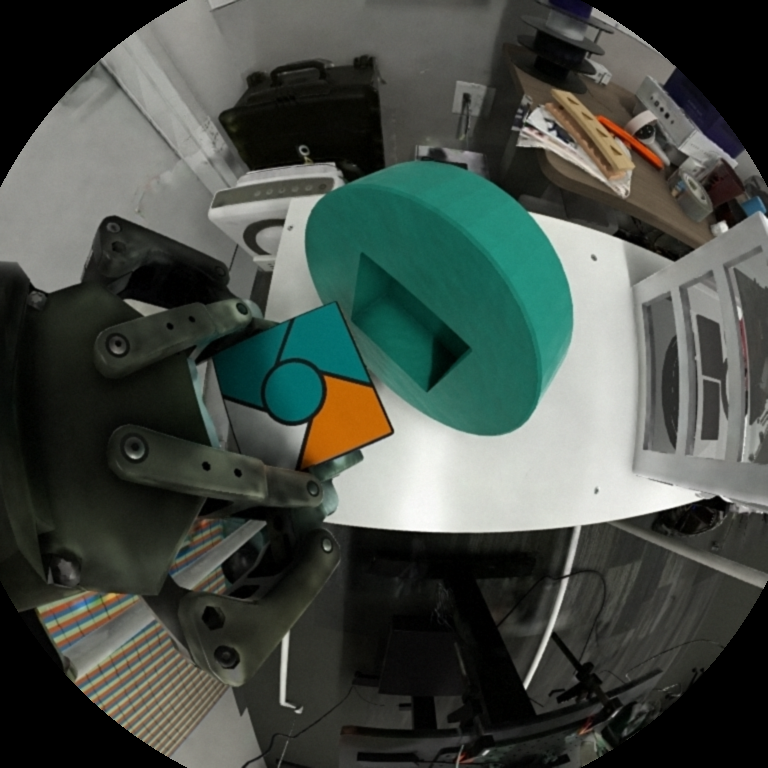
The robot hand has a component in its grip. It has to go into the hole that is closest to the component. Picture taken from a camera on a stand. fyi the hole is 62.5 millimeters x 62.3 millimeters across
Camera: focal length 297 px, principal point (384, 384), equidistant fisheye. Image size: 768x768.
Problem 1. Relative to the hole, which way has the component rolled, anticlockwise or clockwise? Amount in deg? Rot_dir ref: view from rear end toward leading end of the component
0 deg

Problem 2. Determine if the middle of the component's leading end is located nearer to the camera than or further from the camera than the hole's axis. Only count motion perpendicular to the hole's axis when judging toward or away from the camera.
further

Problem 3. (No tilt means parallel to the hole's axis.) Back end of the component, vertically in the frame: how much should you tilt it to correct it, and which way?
20°, down

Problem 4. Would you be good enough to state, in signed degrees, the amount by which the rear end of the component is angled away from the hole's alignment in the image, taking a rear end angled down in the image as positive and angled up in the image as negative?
-20°

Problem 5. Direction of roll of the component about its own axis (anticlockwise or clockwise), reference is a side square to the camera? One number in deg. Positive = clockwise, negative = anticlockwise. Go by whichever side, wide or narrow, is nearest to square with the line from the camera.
-12

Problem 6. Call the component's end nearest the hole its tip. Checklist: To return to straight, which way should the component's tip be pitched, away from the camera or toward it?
The tip should be pitched 12° away from the camera.

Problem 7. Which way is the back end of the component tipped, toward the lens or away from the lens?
Away from the lens
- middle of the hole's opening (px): (399, 331)
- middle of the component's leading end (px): (365, 379)
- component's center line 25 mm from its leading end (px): (315, 399)
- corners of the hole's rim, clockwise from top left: (360, 250), (473, 350), (426, 393), (350, 320)
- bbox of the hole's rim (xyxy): [350, 250, 473, 393]
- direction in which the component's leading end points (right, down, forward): [0.91, -0.38, 0.13]
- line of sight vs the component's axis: 85 deg
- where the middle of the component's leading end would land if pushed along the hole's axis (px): (404, 342)
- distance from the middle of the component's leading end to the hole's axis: 7 mm
